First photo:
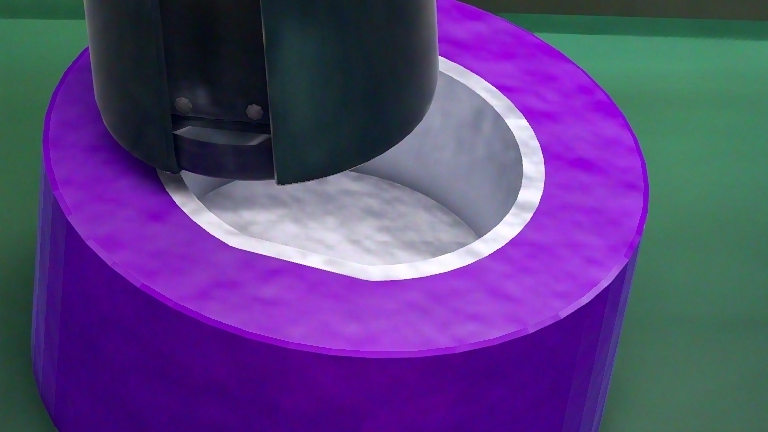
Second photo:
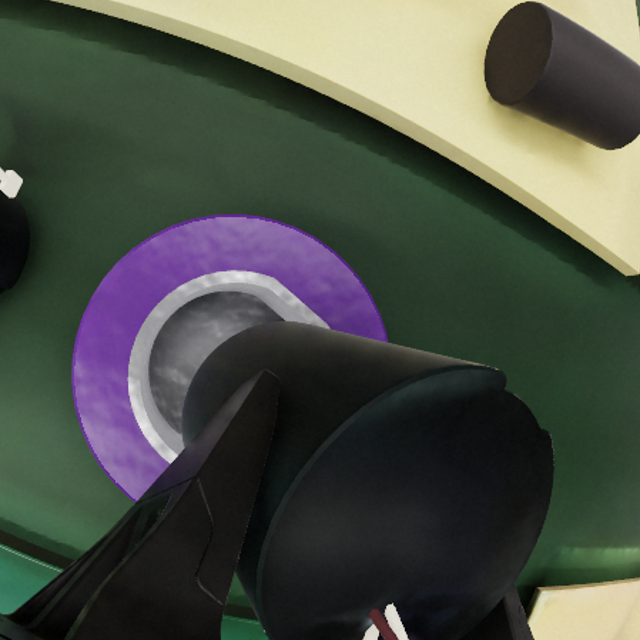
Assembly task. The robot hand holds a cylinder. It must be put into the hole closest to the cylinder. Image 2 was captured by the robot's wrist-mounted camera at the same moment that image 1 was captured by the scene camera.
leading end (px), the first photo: [268, 90]
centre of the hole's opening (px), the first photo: [348, 150]
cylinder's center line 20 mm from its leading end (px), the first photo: [261, 15]
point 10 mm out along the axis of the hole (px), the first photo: [353, 115]
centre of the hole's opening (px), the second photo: [237, 380]
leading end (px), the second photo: [278, 418]
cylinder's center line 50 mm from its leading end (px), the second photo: [334, 465]
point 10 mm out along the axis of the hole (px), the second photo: [240, 383]
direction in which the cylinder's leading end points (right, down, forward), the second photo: [-0.38, -0.05, 0.92]
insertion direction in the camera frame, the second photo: [-0.26, 0.05, 0.97]
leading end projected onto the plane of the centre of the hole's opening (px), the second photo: [273, 413]
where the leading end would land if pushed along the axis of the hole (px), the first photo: [263, 126]

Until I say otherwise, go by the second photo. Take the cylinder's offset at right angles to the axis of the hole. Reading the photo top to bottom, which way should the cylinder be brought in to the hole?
Toward the top

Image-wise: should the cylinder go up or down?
Up

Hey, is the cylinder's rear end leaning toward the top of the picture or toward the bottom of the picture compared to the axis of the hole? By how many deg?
down, 5.7°

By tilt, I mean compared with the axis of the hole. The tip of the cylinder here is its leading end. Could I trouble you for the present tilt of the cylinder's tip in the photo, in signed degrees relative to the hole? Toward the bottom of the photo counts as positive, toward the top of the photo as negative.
-5.7°

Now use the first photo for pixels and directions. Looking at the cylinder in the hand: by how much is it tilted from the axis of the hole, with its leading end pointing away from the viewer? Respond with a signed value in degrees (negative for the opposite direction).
-1.4

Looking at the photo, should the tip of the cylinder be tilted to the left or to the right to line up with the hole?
To the left.
